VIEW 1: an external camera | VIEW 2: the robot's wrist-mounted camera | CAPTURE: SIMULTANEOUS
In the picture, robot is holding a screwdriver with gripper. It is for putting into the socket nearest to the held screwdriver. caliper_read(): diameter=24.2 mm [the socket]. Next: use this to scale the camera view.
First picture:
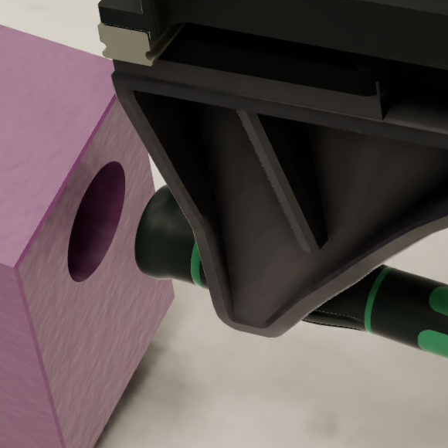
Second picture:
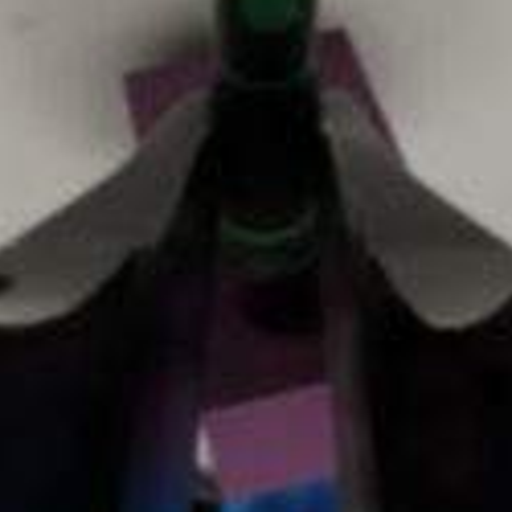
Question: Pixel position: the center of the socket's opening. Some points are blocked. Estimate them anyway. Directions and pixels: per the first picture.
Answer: [96, 221]

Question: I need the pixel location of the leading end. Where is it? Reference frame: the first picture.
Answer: [154, 227]

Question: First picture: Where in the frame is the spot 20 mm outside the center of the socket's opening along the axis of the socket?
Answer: [191, 253]

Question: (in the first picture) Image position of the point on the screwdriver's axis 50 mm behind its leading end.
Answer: [390, 303]

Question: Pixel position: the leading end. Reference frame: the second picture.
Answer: [262, 236]

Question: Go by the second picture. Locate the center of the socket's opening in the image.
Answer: [295, 276]

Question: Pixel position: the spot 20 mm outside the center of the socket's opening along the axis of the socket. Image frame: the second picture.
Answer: [292, 208]

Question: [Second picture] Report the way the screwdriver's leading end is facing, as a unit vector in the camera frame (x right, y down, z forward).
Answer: [-0.03, 0.65, 0.76]

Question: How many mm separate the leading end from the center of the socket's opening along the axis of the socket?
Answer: 9.6 mm

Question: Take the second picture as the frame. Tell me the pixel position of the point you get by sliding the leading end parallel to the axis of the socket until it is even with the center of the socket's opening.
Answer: [265, 268]

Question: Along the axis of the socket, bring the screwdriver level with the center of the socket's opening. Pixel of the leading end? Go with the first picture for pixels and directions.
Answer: [109, 212]

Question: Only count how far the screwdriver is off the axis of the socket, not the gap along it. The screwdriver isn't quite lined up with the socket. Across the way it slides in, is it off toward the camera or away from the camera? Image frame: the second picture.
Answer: away

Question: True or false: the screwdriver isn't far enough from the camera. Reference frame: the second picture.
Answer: False

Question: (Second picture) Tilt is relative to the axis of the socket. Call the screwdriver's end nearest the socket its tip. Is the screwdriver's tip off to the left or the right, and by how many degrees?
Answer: The left, 3°

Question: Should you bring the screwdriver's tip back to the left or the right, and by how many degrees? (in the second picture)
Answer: The right, 3°

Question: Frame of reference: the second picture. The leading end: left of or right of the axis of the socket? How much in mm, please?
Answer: Left, 5.2 mm

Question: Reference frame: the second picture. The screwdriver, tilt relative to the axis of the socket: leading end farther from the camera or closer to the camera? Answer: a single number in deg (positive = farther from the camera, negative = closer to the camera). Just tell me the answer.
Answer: 5

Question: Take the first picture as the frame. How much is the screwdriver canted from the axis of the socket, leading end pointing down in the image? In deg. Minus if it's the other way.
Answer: 1

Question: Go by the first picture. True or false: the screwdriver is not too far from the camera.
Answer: False

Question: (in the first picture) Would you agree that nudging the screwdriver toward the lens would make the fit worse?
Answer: No
